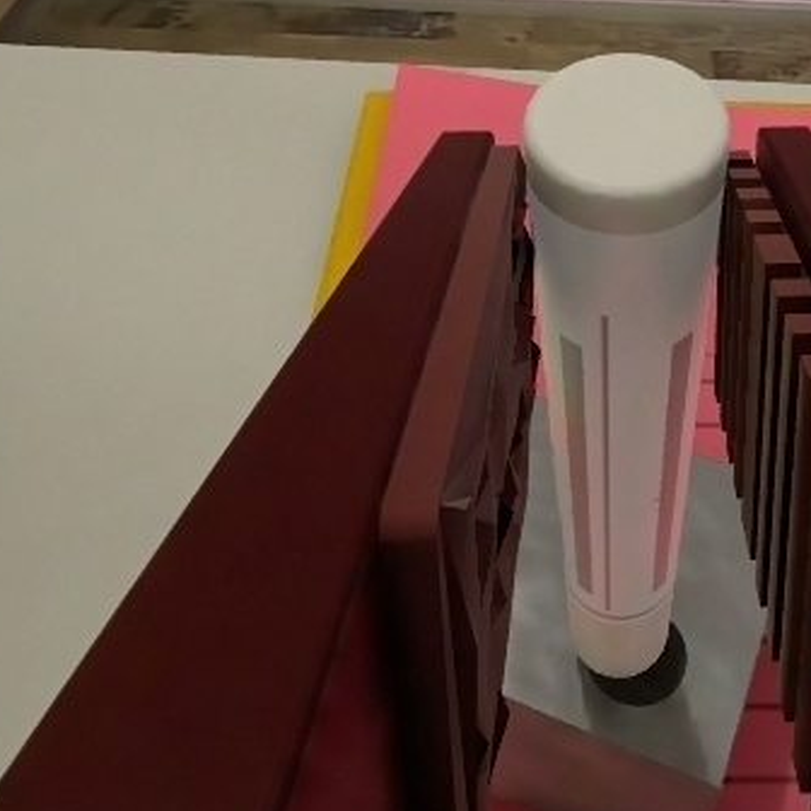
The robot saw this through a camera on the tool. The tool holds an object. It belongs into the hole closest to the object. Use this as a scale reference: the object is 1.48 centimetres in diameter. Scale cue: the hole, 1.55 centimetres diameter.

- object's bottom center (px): [619, 628]
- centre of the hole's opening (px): [636, 654]
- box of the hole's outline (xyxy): [585, 605, 687, 706]
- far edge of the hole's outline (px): [645, 606]
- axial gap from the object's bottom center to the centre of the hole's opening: 4.5 mm
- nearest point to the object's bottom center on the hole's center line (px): [639, 640]
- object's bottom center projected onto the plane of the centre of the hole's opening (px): [617, 641]
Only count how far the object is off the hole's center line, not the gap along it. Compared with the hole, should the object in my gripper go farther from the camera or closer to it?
It should go closer to the camera.
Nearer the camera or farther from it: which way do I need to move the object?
Nearer the camera.
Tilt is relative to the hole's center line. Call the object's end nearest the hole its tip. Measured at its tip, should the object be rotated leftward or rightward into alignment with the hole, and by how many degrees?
Leftward, 3°
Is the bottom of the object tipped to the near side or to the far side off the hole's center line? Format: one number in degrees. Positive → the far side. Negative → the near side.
8
